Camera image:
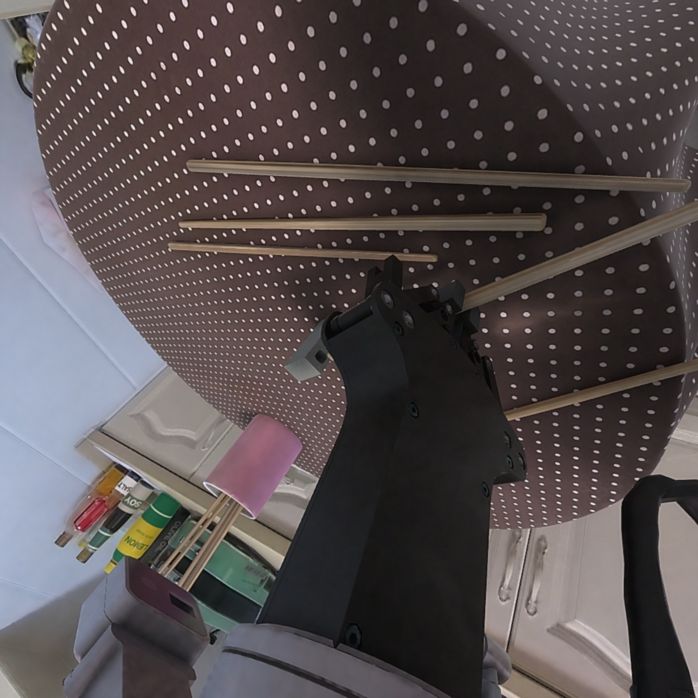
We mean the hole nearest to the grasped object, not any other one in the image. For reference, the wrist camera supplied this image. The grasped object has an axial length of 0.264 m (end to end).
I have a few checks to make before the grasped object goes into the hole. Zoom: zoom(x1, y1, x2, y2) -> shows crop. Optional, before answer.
zoom(300, 310, 400, 410)
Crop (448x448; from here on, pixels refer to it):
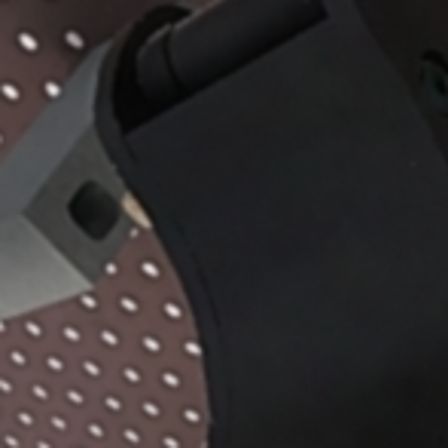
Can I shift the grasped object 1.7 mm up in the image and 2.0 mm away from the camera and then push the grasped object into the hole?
Not yet. Tilt the grasped object's rear end 3 degrees toward the camera, pivoting on its leading end. Then make that move, and guide it straight in.
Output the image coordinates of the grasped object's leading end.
(138, 204)
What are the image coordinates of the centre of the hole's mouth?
(94, 210)
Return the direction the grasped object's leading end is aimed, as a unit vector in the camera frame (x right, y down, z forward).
[-0.63, 0.25, 0.73]
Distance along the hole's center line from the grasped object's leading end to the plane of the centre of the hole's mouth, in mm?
13.9 mm
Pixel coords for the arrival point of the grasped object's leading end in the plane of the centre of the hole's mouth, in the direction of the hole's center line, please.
(88, 224)
